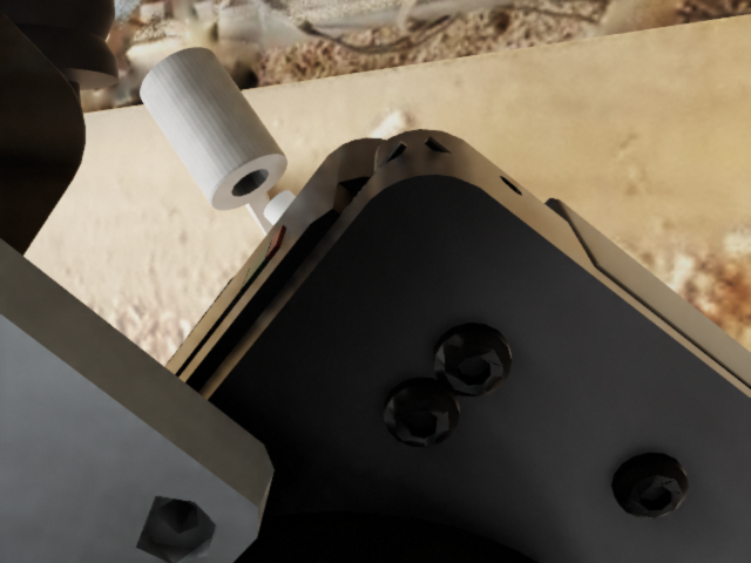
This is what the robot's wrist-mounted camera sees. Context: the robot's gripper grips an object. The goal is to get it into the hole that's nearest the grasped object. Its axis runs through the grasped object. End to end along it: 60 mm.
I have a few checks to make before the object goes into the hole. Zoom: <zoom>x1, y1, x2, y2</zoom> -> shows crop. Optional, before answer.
<zoom>190, 140, 310, 260</zoom>
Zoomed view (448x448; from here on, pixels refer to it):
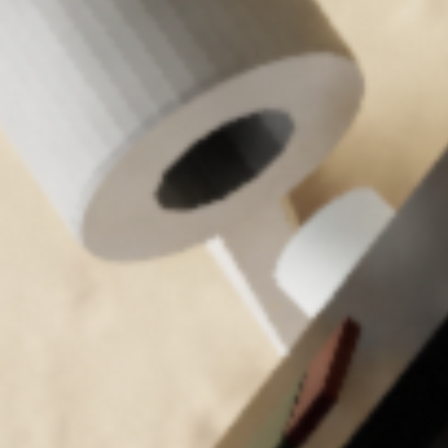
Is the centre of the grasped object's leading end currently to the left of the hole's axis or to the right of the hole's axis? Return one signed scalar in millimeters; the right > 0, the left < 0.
2.3
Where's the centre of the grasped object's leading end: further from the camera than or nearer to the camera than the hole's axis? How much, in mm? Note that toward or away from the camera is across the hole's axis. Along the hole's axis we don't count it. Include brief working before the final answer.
Leading end at [326, 237], hole at [225, 161]
Gap along the axis ≈ 5.7 mm
Pushed straight in, it lands at [275, 163]
Its miss has a component of 29.6 px further from the camera
Scale that way ≈ 6.69 px/mm
Offset = 29.6 / 6.69 = 4.4 mm
So: 4.4 mm further
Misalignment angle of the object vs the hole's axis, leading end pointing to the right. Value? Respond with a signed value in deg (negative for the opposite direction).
-10
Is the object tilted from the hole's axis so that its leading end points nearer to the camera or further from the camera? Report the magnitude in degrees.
1 degree further
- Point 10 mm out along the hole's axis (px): [317, 295]
